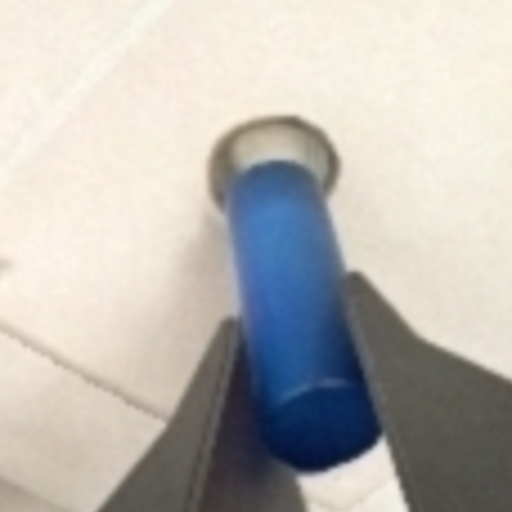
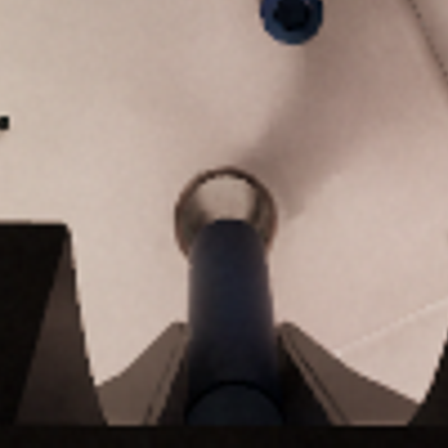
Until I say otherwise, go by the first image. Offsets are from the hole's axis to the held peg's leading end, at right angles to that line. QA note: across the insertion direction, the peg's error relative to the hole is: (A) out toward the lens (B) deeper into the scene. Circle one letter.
A

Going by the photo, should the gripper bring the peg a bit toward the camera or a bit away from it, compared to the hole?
A bit away from the camera, 1.8 mm.
